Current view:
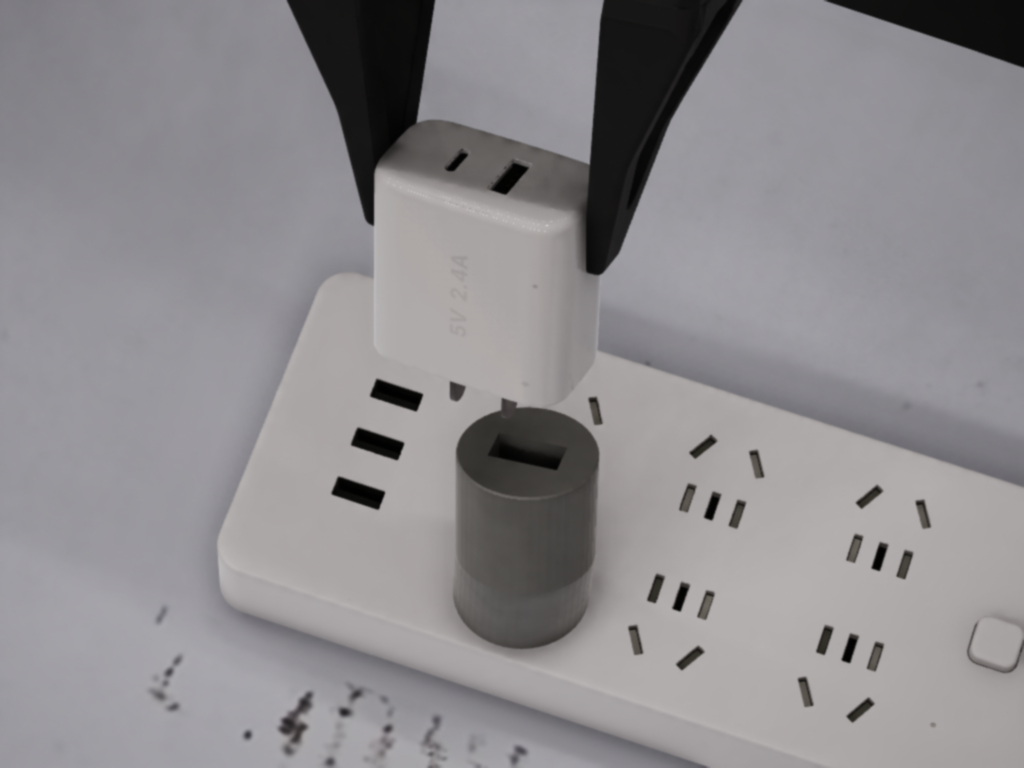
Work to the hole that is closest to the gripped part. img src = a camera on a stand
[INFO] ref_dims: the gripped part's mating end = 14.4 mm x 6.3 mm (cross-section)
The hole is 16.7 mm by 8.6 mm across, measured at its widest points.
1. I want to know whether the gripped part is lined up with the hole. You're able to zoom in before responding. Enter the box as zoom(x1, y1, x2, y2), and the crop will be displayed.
zoom(300, 220, 660, 580)
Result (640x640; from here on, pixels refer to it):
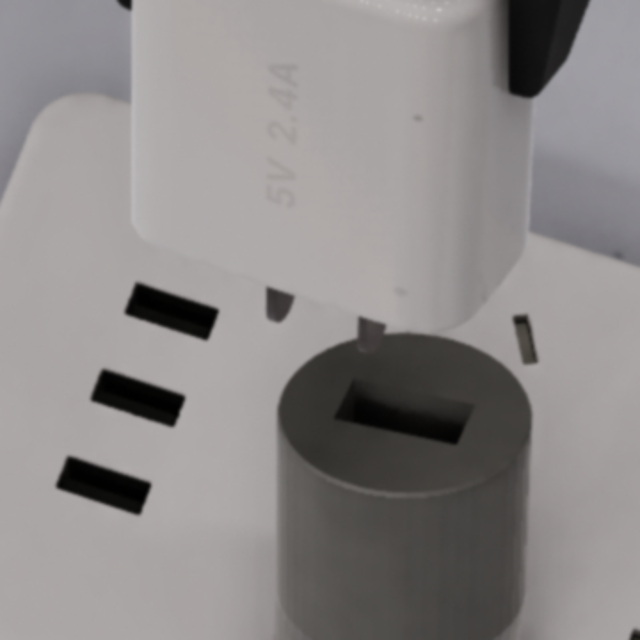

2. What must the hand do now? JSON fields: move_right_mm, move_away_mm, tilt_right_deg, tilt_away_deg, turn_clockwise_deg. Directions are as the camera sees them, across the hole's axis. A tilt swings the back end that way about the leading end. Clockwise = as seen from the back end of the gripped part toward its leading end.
{"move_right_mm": 10.3, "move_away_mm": 2.1, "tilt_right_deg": -1, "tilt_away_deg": 0, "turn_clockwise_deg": -9}

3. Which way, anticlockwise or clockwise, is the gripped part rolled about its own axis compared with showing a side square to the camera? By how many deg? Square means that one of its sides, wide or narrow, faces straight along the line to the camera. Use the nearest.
26° clockwise

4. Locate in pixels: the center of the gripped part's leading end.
(326, 332)

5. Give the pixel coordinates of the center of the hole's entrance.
(404, 411)

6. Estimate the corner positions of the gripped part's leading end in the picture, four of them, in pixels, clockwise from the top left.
(285, 304), (385, 337), (367, 360), (266, 327)

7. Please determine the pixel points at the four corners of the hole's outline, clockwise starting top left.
(353, 378), (475, 404), (456, 445), (333, 418)

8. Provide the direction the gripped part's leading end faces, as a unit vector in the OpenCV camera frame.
[-0.02, 0.78, 0.62]

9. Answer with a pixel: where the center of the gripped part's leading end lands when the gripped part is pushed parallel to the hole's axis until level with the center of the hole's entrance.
(325, 420)
